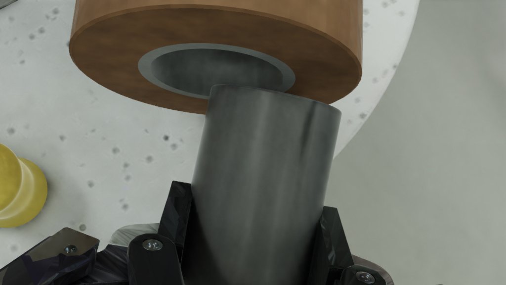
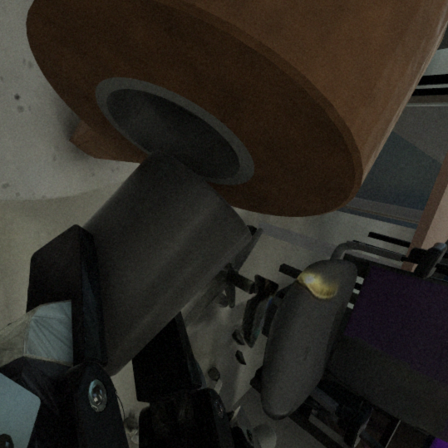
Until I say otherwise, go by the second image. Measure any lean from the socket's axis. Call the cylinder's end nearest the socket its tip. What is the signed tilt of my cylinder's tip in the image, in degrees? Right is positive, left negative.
14°

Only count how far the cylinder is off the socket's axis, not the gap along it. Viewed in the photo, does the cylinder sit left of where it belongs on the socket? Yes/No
No

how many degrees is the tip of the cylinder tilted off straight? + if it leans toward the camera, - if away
+4°

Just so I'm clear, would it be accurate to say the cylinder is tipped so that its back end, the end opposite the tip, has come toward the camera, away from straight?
No

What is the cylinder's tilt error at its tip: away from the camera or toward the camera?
The tip is off by 4° toward the camera.

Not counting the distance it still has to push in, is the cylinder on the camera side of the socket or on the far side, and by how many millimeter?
On the far side, 11.2 mm.
